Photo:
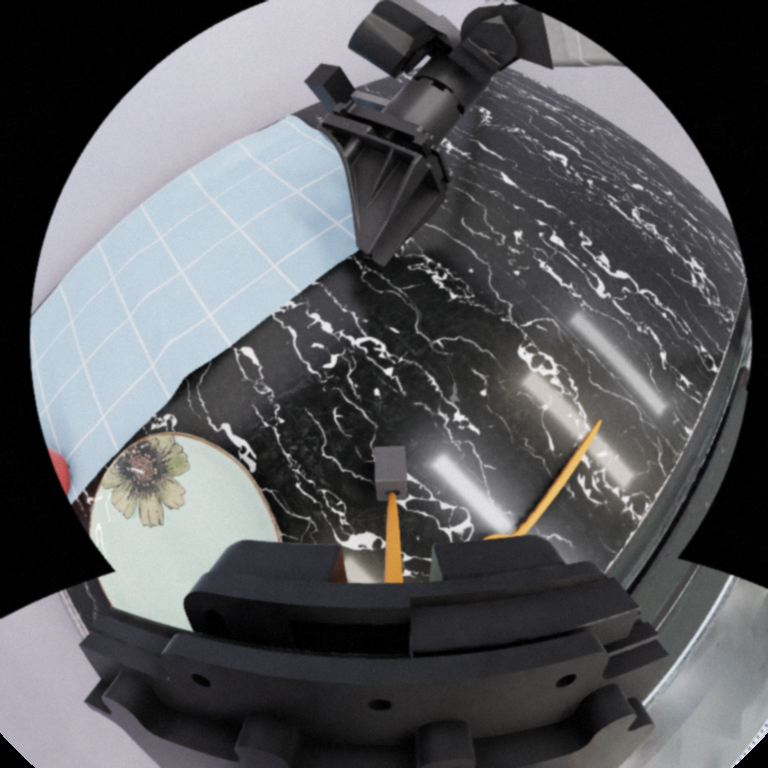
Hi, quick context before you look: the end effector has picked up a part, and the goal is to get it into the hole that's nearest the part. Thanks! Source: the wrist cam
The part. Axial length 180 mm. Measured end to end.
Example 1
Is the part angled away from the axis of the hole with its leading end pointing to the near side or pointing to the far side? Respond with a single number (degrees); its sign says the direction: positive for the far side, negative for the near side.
24
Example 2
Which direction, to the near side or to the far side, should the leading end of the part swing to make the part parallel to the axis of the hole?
near side
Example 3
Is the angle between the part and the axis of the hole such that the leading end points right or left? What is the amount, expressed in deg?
1° right
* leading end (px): [392, 493]
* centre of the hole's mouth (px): [392, 493]
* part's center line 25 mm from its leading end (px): [392, 521]
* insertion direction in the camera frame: [-0.02, -0.75, 0.66]
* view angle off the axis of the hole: 66°
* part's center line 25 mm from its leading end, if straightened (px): [393, 529]
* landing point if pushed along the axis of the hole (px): [392, 492]
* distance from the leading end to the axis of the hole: 2 mm
